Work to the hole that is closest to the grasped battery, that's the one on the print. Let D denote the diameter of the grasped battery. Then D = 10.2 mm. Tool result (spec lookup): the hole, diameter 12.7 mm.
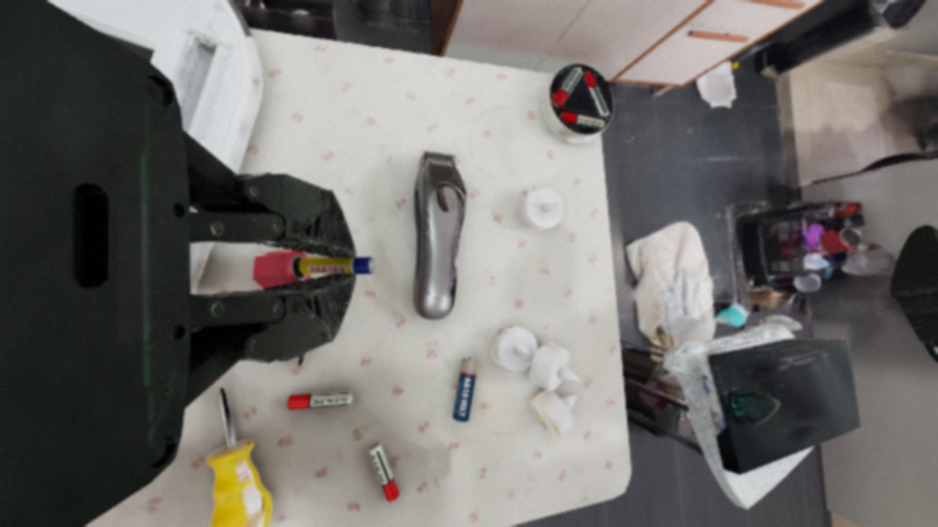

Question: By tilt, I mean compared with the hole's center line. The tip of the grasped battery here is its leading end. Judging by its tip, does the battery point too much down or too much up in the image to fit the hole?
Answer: up
